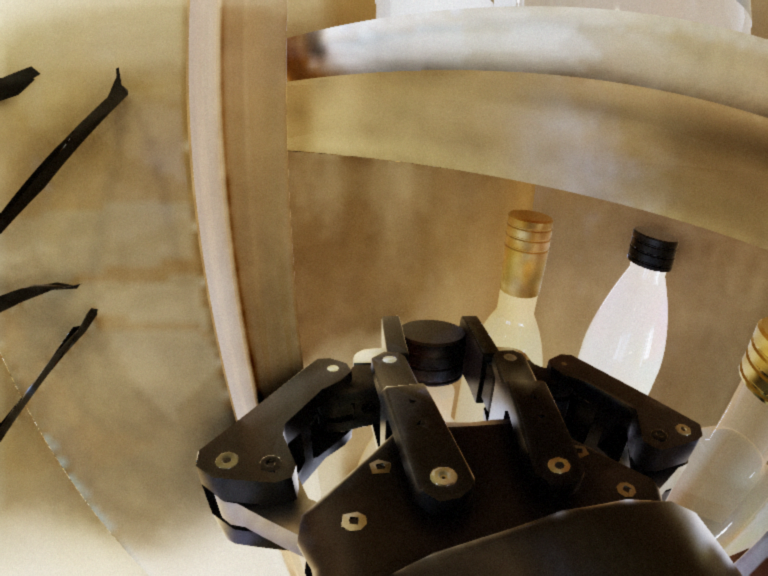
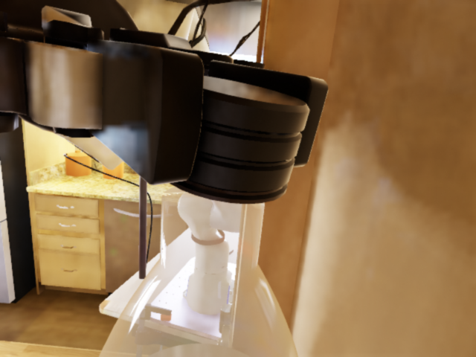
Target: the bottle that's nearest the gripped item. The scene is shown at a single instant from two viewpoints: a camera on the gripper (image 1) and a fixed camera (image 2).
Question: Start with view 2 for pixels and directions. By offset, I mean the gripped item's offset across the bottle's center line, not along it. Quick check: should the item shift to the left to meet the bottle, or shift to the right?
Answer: It should shift to the left.
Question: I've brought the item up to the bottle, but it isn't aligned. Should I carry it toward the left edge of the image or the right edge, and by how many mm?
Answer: The left edge, 1.6 mm
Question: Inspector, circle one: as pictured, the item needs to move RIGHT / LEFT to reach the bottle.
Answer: Left
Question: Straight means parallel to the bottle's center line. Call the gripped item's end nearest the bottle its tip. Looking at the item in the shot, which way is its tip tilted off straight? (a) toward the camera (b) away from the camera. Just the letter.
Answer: b
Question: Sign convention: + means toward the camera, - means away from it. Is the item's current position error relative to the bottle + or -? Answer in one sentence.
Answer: The error is +.
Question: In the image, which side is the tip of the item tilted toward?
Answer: Left
